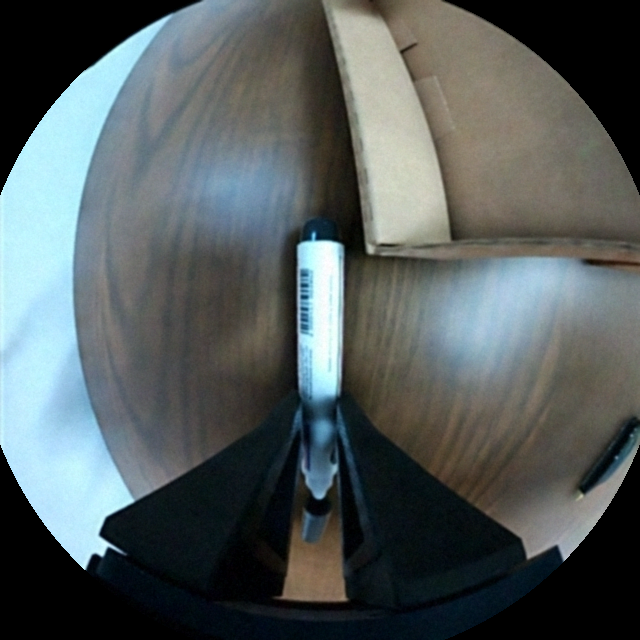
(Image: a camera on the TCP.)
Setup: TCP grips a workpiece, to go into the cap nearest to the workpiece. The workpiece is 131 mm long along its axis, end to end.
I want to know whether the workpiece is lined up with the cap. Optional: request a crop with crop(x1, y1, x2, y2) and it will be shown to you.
crop(270, 430, 370, 530)
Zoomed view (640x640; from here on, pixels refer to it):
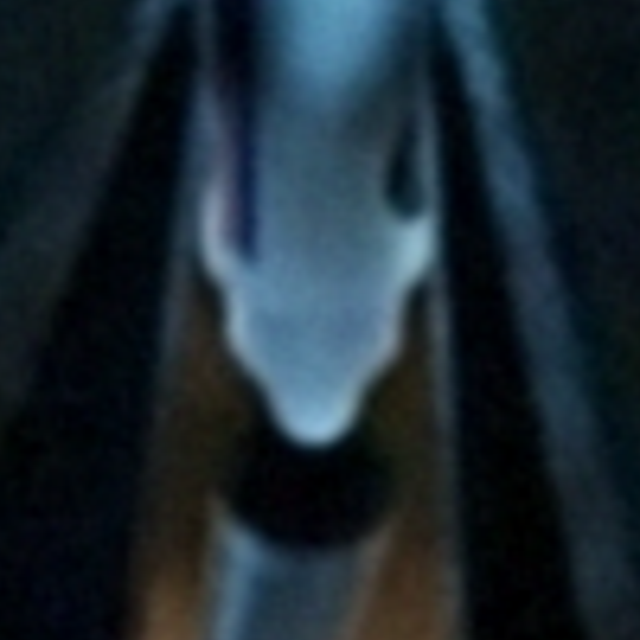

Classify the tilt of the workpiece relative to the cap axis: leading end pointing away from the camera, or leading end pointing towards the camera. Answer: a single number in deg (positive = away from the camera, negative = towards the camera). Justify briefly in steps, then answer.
Leading end at [313, 460]
30 mm back along its center line: [315, 220]
If it were straight, that would be at [361, 227]
The difference has a component of 0.4 px away from the camera
At about 9.4 px/mm, that's 0.4 / 9.4 = 0.0 mm
Its back end leans asin(0.0 / 30) = 0° that way
=> 0

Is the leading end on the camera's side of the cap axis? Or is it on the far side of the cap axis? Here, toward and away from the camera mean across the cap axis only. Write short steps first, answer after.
Leading end at [313, 460], cap at [308, 483]
Gap along the axis ≈ 5.9 mm
Pushed straight in, it lands at [306, 497]
Its miss has a component of 13.7 px towards the camera
Scale that way ≈ 8.77 px/mm
Offset = 13.7 / 8.77 = 1.6 mm
=> camera's side

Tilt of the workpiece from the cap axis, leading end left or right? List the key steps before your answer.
Leading end at [313, 460]
30 mm back along its center line: [315, 220]
If it were straight, that would be at [361, 227]
The difference has a component of 46.5 px left
At about 14.14 px/mm, that's 46.5 / 14.14 = 3.3 mm
Its back end leans asin(3.3 / 30) = 6° that way, so its leading end points right
=> right
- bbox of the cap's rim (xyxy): [229, 426, 387, 543]
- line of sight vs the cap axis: 35°
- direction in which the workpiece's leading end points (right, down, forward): [-0.01, 0.99, 0.16]
